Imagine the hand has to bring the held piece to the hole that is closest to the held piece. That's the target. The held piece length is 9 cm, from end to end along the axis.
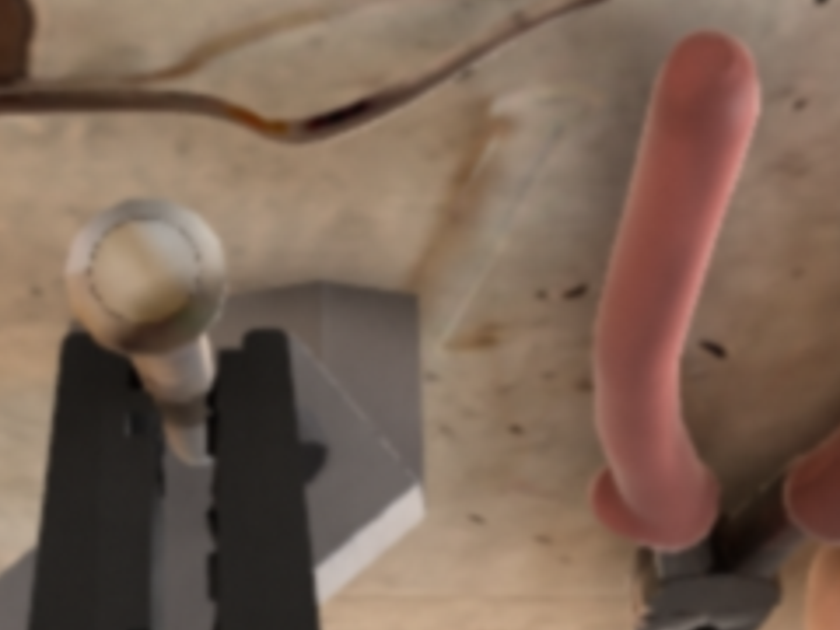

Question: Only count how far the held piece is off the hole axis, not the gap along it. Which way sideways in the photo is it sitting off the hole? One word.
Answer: left

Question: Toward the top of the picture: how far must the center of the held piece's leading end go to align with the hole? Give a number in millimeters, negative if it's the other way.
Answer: 0.5

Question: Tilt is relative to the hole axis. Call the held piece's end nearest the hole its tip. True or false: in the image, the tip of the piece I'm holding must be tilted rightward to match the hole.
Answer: True

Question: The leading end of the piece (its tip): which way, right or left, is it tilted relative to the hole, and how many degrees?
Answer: Left, 6°

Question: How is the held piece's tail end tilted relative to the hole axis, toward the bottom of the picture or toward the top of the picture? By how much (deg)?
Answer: 1° down

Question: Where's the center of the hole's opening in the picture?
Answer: (280, 445)

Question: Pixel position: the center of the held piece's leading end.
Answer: (198, 441)

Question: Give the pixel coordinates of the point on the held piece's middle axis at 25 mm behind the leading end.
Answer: (190, 412)

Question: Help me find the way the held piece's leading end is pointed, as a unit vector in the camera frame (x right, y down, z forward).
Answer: [-0.10, 0.16, 0.98]

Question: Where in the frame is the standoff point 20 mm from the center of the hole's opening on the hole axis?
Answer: (261, 419)

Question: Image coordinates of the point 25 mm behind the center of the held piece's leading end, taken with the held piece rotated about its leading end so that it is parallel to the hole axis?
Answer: (160, 405)
